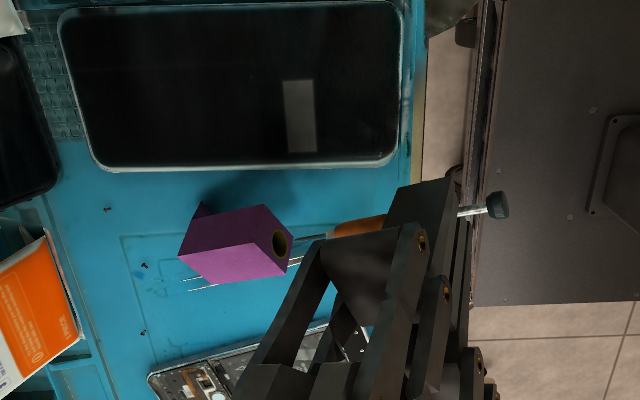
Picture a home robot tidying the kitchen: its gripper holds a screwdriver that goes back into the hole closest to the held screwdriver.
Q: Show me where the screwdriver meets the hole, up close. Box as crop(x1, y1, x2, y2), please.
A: crop(240, 190, 350, 300)
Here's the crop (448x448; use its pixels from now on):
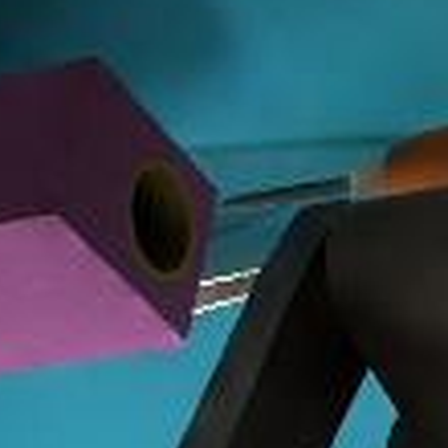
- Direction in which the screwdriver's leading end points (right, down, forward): [-0.83, 0.19, 0.53]
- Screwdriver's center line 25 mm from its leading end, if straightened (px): (406, 173)
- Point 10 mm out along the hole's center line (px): (231, 207)
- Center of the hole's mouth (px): (161, 219)
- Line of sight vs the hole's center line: 58°
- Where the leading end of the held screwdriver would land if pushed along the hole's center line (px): (160, 216)
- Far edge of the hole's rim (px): (188, 215)
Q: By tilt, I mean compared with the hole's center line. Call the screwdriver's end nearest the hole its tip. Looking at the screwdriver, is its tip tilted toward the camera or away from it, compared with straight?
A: away
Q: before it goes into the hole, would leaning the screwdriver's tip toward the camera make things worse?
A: no
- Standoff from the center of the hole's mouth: 8.3 mm
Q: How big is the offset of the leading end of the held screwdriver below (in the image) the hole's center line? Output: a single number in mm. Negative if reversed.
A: -0.4
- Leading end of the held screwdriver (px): (218, 206)
